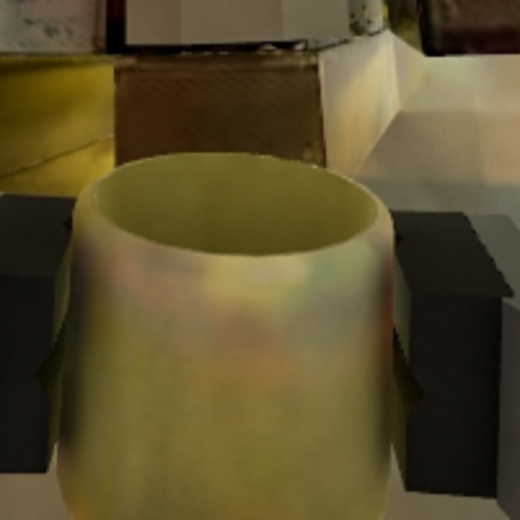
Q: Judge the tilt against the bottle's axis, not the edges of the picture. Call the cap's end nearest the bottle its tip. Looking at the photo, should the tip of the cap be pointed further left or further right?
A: It should be pointed further left.

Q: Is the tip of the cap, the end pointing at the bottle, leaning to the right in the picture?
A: Yes

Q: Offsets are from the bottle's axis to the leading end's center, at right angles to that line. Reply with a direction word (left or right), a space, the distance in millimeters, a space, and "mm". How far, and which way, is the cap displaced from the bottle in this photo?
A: left 1.5 mm

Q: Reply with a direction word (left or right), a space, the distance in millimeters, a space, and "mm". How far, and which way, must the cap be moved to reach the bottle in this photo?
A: right 1.5 mm

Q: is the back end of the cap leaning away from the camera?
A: yes
